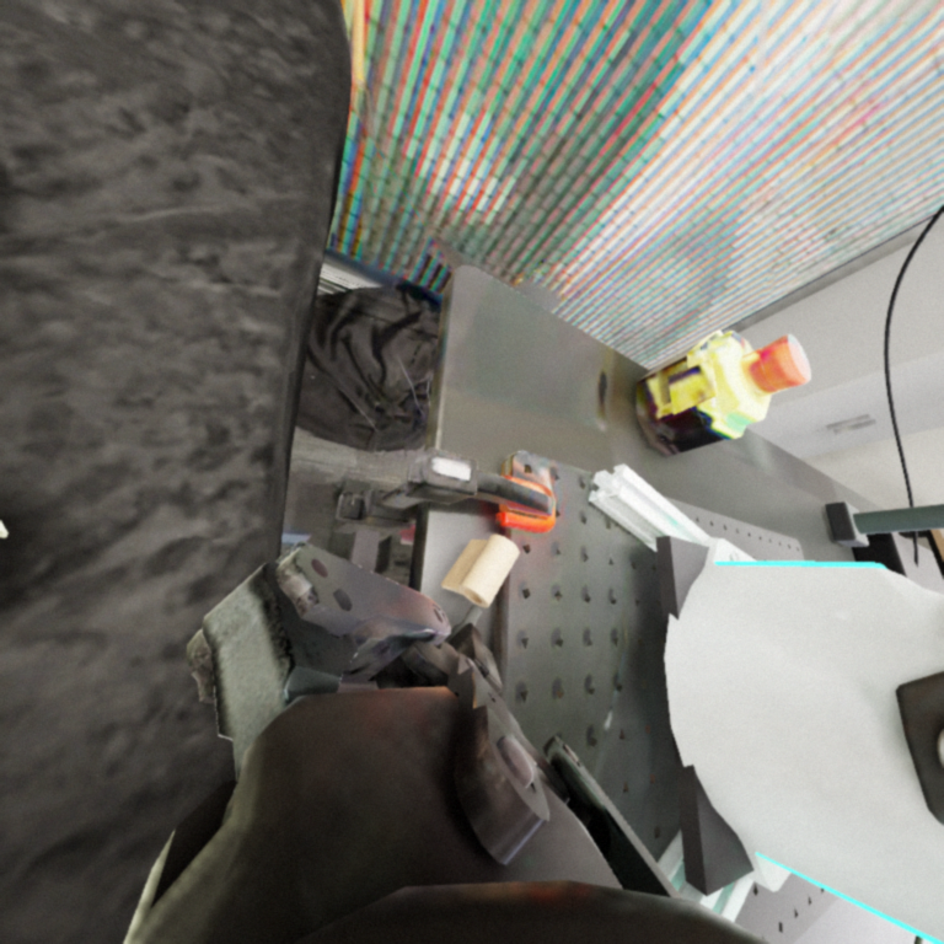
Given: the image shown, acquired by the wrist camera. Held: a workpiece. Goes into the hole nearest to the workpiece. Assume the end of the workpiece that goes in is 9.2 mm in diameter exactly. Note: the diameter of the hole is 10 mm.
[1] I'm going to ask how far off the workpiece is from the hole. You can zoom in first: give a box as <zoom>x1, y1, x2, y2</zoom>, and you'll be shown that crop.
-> <zoom>390, 540, 520, 670</zoom>
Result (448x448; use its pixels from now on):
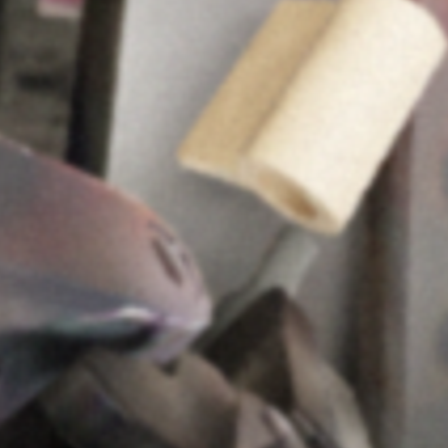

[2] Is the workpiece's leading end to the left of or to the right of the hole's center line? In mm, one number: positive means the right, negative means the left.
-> 4.4

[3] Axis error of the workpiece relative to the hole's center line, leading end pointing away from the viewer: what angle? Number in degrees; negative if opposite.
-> 6

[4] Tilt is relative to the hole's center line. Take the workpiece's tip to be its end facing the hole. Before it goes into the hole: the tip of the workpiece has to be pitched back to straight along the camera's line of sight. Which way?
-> Toward the lens

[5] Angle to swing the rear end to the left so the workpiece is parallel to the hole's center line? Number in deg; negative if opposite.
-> 1

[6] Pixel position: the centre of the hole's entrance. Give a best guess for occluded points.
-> (286, 196)

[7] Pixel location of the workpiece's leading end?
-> (298, 237)

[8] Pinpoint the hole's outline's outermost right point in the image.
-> (316, 216)

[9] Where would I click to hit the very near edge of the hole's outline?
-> (291, 187)

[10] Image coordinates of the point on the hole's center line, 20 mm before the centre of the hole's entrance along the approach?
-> (207, 325)

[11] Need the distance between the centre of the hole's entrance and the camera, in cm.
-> 17.6 cm

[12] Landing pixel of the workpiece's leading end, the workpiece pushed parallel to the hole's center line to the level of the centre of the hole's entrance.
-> (311, 216)
